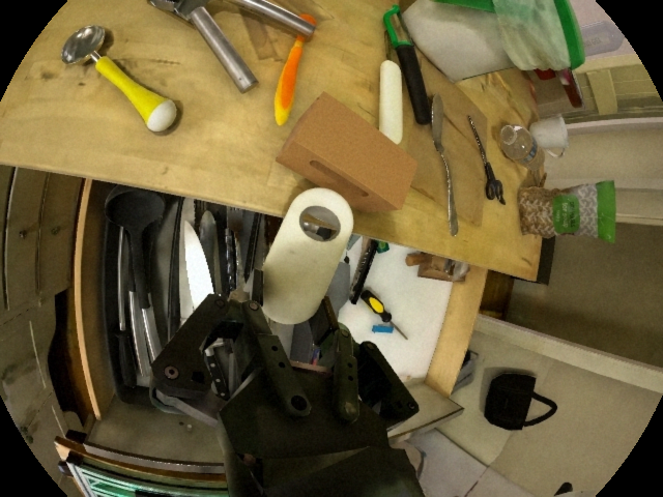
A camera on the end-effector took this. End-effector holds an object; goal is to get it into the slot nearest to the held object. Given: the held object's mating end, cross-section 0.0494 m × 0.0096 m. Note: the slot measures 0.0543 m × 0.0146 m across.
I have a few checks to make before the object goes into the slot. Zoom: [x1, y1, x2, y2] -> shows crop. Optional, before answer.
[180, 120, 430, 370]
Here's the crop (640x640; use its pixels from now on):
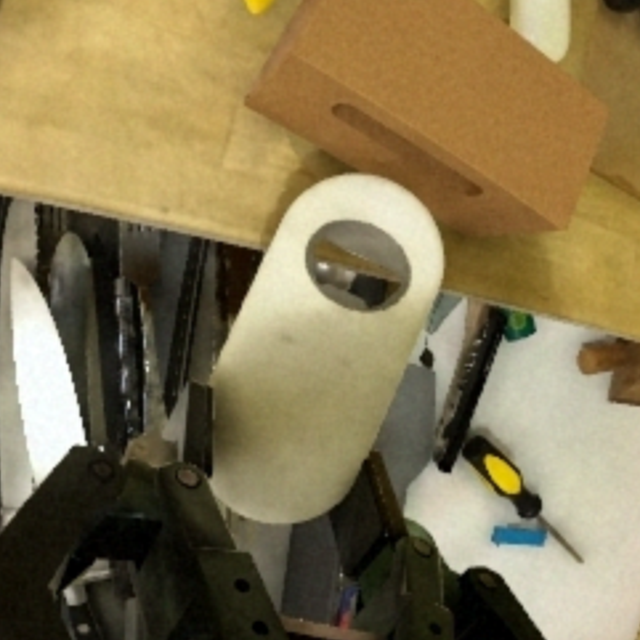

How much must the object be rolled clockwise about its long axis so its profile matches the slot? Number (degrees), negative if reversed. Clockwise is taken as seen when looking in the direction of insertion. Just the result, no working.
14

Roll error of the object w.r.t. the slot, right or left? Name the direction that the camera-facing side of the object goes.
left
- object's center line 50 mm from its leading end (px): (323, 339)

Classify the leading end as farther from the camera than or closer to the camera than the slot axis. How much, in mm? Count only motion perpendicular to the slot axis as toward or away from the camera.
Unclear from this view: probably between 5 mm closer and 5 mm farther. I'd look again from closer, or from another side.
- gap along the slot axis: 12 mm

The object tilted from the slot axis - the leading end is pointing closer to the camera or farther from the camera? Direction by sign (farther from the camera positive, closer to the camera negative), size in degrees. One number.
0
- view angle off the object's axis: 72°
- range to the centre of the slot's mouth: 19.6 cm
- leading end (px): (394, 183)

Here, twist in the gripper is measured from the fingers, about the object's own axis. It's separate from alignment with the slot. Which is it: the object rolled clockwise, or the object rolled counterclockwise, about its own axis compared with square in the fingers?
counterclockwise
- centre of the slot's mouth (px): (408, 151)
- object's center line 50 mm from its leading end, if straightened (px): (323, 339)
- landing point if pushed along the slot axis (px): (410, 149)
